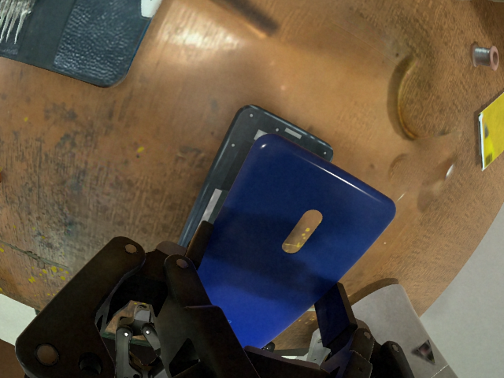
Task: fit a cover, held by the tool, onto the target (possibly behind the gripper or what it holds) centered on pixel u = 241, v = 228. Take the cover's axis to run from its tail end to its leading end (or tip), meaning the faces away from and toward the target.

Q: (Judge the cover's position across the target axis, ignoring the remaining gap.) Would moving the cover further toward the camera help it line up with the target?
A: Yes

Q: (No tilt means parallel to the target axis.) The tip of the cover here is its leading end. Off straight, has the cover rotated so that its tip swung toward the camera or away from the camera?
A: Away from the camera

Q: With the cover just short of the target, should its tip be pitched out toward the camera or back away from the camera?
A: Out toward the camera

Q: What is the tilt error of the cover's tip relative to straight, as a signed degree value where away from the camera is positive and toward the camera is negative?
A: +7°

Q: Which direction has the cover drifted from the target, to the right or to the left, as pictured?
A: It has drifted to the left.

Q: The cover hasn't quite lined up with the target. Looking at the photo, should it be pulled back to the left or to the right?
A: It should be pulled back to the right.

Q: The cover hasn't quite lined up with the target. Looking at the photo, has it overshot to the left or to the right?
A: It has overshot to the left.

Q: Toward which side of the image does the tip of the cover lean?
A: Right

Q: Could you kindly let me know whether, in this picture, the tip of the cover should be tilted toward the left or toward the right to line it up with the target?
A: The tip should be tilted toward the left.
